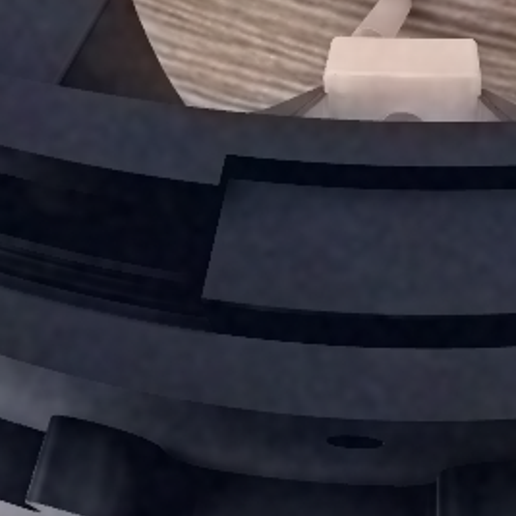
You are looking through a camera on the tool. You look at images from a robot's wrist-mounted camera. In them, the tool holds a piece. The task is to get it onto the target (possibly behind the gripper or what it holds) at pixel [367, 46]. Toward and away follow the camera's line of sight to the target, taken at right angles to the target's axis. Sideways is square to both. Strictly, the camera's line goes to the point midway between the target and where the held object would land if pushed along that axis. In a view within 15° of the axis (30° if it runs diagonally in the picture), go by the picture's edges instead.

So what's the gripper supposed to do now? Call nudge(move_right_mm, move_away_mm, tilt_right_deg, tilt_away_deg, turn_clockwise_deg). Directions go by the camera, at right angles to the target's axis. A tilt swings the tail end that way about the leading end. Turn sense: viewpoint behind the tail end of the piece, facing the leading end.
nudge(-11.9, -4.1, -11, -10, 0)
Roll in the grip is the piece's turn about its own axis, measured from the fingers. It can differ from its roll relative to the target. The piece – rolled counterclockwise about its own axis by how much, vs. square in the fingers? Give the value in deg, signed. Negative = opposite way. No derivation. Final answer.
0
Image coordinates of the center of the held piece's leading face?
(403, 94)
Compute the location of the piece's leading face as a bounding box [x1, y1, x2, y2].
[331, 35, 476, 145]
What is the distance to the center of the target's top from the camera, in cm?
17.7 cm
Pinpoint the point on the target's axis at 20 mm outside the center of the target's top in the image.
(350, 71)
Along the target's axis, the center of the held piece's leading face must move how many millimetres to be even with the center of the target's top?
6.9 mm
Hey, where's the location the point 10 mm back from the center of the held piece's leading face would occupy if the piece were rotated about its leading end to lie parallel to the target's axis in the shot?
(397, 109)
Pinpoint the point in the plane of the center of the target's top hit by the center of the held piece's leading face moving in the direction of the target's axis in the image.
(407, 84)
